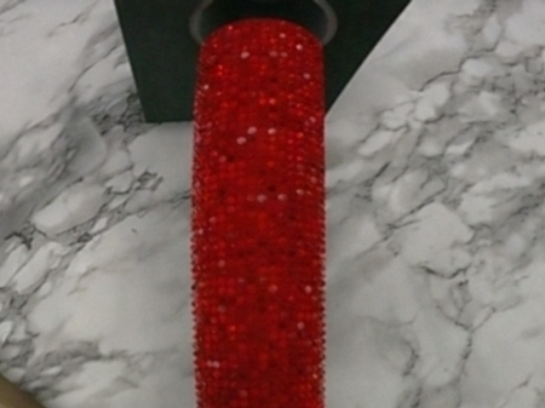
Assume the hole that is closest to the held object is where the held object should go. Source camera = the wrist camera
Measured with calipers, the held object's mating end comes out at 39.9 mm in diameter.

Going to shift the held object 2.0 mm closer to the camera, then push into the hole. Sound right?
Yes. It's already straight, so go ahead.
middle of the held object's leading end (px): (261,48)
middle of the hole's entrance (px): (262,26)
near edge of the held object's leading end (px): (262,15)
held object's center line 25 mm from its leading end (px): (259,107)
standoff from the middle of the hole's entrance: 9.0 mm
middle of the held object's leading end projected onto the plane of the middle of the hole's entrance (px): (261,29)
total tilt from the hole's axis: 1°
